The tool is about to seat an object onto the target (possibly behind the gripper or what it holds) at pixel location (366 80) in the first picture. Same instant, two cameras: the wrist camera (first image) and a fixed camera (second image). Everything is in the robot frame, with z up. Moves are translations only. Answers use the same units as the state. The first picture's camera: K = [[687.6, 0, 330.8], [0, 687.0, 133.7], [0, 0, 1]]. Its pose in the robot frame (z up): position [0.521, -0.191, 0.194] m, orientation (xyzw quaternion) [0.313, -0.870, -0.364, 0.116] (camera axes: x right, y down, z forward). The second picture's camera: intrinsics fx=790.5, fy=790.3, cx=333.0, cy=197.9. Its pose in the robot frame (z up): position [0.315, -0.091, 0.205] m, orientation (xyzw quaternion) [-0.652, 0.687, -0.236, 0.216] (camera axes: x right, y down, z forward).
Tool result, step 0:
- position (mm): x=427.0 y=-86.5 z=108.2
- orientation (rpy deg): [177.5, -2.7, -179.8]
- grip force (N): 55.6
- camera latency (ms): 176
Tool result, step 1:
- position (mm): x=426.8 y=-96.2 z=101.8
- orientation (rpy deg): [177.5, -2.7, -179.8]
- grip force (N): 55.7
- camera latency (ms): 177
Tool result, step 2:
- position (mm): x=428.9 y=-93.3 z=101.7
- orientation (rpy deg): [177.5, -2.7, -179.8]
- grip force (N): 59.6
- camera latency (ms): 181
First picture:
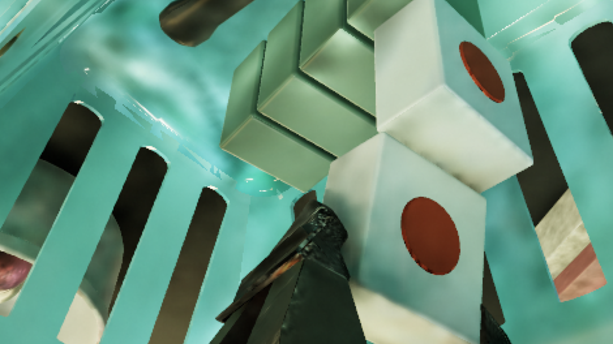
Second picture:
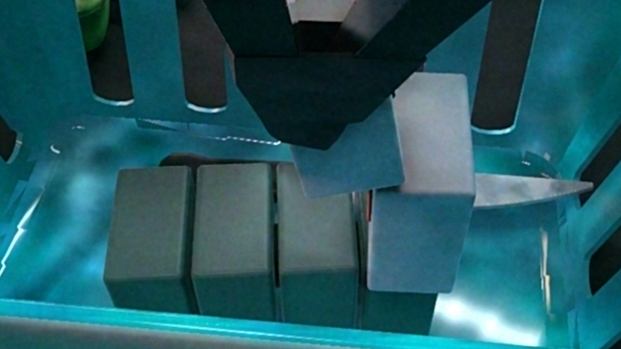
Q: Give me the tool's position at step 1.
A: x=426.8 y=-96.2 z=101.8

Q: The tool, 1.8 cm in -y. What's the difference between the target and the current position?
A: x=0.0 y=-18.0 z=0.0

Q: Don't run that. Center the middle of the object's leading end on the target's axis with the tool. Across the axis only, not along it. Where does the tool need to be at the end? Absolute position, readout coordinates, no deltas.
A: x=436.1 y=-86.2 z=101.7

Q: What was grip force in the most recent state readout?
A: 59.6 N
